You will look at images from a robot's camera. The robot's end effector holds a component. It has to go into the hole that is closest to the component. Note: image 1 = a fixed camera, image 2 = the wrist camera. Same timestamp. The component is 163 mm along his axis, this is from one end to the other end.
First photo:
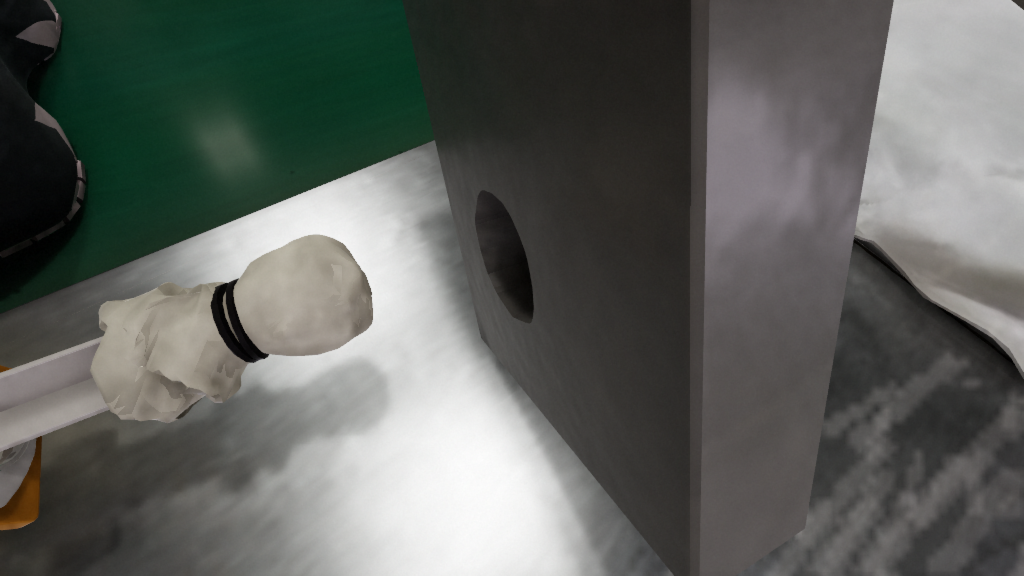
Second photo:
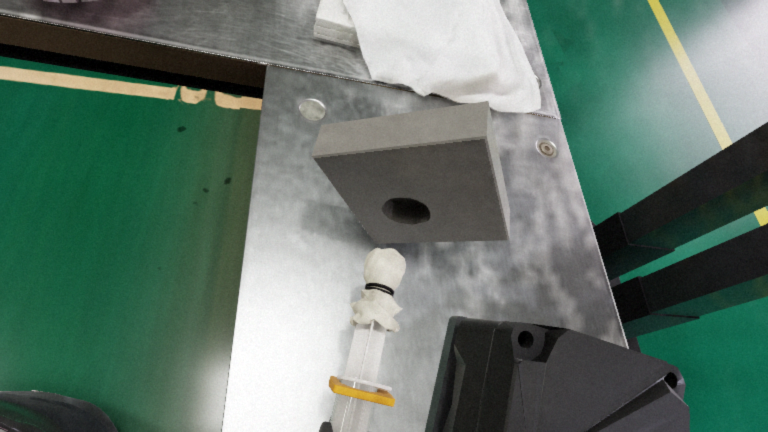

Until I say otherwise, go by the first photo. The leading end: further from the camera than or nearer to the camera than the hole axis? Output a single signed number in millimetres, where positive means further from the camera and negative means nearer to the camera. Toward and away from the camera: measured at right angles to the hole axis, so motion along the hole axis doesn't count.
3
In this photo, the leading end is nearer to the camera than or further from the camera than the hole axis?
further
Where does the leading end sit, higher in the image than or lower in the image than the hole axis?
higher
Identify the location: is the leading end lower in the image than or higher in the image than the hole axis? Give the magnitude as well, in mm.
4 mm higher
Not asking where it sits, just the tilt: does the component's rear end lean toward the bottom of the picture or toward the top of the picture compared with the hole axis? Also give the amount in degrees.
3° down
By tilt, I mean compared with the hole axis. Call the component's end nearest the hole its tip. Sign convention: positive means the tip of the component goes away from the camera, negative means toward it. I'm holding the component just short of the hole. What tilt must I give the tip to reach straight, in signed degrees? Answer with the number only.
7
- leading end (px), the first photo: [366, 279]
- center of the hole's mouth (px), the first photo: [502, 259]
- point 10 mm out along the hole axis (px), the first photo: [450, 276]
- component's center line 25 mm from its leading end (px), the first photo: [215, 335]
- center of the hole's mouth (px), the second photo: [406, 211]
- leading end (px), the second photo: [389, 250]
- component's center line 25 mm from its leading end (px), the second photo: [377, 302]
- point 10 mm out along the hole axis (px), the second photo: [403, 228]
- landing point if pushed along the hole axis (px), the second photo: [396, 209]
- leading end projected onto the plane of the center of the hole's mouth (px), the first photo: [490, 240]
